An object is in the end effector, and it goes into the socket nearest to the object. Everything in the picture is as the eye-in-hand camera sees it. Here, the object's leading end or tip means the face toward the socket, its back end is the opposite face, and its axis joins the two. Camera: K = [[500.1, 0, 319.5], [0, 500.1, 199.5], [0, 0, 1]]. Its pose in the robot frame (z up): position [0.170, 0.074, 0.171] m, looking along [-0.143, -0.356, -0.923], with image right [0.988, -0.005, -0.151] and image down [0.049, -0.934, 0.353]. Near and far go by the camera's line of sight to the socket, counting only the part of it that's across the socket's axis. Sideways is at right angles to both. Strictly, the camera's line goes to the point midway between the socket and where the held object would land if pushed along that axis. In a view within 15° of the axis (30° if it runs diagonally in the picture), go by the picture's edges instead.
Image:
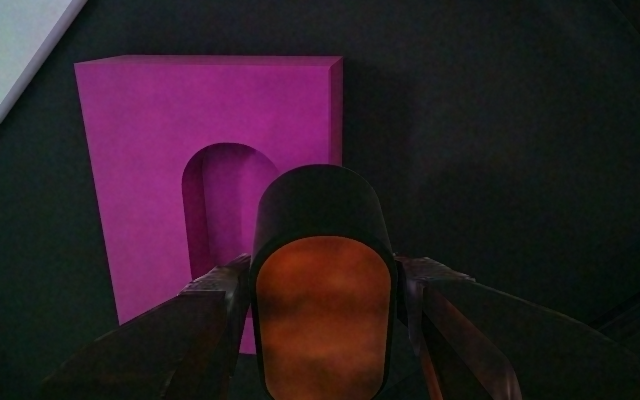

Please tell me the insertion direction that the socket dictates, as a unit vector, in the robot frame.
[0.00, 0.00, -1.00]
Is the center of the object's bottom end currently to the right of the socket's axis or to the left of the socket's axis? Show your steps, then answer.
Leading end at (319, 257), socket at (236, 236)
Gap along the axis ≈ 18.5 mm
Pushed straight in, it lands at (327, 233)
Its miss has a component of 79.4 px to the right
Scale that way ≈ 2.79 px/mm
Offset = 79.4 / 2.79 = 28.5 mm
=> Right
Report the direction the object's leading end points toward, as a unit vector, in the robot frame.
[-0.18, 0.18, -0.97]
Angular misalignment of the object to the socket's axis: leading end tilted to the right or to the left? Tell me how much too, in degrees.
14° left
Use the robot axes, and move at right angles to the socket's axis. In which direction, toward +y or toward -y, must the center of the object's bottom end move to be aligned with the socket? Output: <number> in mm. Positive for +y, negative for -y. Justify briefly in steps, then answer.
Move to the right ≈ -28.5 mm, along [0.89, -0.46, 0.00]
Move away from the viewer ≈ 18.2 mm, along [-0.46, -0.89, 0.00]
y: -28.5 × -0.46 + 18.2 × -0.89 = -3.1 mm
=> -3.1
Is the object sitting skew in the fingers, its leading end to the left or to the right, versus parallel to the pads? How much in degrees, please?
0°
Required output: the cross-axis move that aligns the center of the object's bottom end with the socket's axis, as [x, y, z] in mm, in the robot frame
[-33.7, -3.1, 0.0]
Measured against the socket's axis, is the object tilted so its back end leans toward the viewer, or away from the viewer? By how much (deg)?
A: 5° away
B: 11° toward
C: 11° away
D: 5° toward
A
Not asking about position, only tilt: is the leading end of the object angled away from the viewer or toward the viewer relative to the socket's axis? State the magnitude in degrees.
5° toward
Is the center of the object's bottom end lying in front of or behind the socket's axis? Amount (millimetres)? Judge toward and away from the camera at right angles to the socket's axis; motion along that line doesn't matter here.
18.2 mm in front
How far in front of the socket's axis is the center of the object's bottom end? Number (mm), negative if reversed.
18.2
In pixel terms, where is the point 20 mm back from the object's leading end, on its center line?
(322, 301)
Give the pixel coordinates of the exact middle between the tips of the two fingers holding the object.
(320, 263)
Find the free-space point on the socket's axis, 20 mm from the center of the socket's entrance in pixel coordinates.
(217, 261)
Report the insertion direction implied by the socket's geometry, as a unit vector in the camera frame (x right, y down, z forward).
[0.15, -0.35, 0.92]
